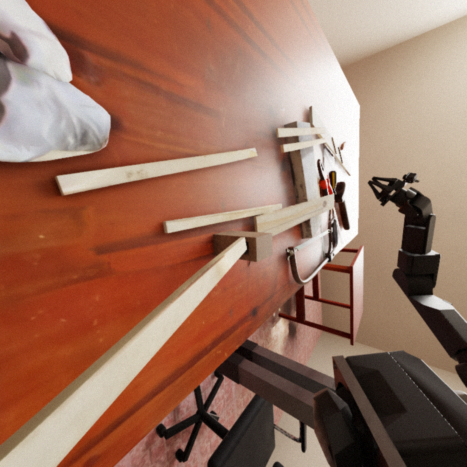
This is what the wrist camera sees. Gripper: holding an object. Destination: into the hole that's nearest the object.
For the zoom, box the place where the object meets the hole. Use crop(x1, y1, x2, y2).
crop(190, 190, 290, 290)
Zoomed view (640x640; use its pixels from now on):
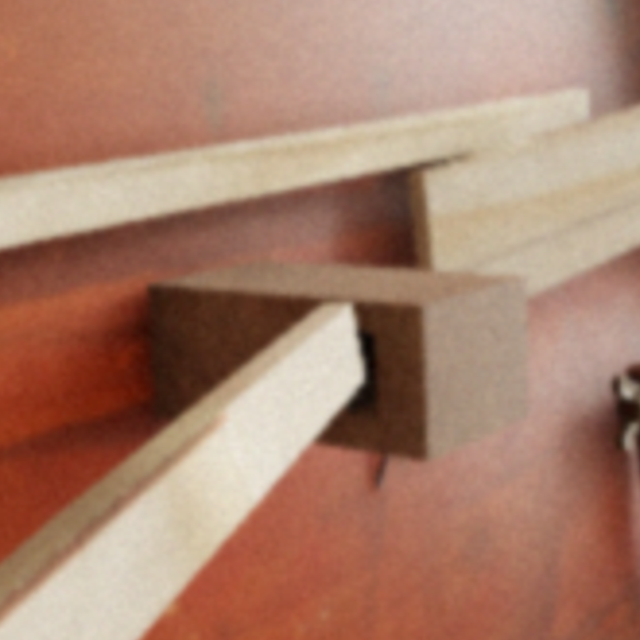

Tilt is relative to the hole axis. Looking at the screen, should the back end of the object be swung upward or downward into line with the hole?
upward

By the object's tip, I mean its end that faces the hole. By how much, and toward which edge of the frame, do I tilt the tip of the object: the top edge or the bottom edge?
13° toward the bottom edge

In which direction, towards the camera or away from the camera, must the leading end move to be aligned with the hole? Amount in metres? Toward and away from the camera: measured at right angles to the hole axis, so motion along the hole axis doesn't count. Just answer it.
Away, 0.0105 m

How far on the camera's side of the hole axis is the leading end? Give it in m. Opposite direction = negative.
0.0105

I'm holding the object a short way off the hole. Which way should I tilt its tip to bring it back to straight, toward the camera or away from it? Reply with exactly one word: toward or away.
toward

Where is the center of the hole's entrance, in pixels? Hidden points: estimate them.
[359, 373]

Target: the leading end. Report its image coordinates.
[344, 341]

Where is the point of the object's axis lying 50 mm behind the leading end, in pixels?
[243, 441]

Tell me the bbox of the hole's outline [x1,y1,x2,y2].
[341, 329, 377, 417]

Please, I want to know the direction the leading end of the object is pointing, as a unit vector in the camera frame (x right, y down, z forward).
[0.37, -0.28, 0.89]

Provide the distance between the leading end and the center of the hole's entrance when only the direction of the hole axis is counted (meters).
0.0150 m

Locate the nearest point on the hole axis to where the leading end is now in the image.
[315, 388]

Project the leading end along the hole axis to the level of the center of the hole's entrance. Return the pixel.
[388, 328]
